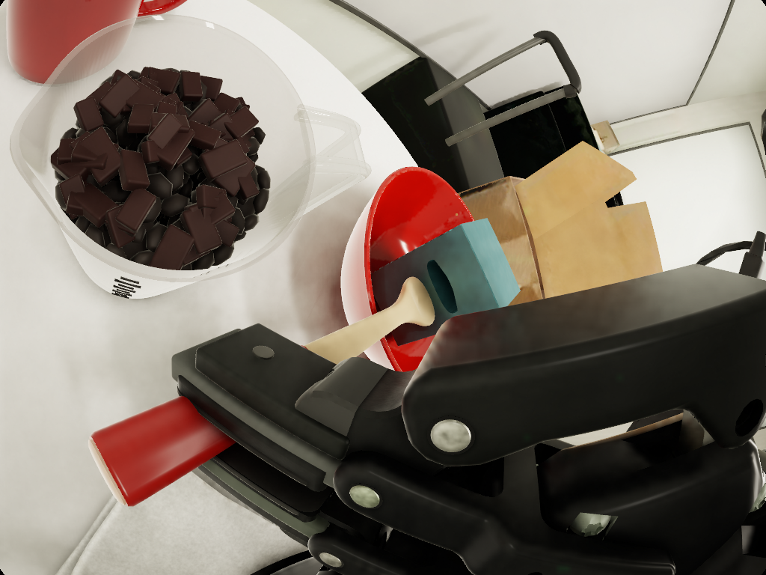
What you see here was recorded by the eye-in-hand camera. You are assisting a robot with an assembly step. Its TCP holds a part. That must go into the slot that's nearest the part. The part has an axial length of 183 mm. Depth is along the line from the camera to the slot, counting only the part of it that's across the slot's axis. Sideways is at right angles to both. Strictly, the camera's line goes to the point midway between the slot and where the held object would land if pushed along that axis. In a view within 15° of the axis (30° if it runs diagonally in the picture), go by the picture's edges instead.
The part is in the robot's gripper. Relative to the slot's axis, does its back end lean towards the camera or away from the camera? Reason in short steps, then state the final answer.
Leading end at (427, 296)
50 mm back along its center line: (396, 314)
If it were straight, that would be at (378, 324)
The difference has a component of 18.8 px towards the camera
At about 1.54 px/mm, that's 18.8 / 1.54 = 12.2 mm
Its back end leans asin(12.2 / 50) = 14° that way, so its leading end points away from the camera
Final answer: towards

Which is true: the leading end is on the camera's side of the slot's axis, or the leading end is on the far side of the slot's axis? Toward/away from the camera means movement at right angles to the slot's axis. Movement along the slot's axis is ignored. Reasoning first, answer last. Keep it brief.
Leading end at (427, 296), slot at (442, 286)
Gap along the axis ≈ 0.4 mm
Pushed straight in, it lands at (427, 296)
Its miss has a component of 17.7 px away from the camera
Scale that way ≈ 1.4 px/mm
Offset = 17.7 / 1.4 = 12.6 mm
Final answer: far side

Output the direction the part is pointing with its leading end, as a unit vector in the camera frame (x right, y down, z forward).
[0.42, -0.15, 0.90]

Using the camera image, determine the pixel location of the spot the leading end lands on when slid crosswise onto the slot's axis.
(442, 286)
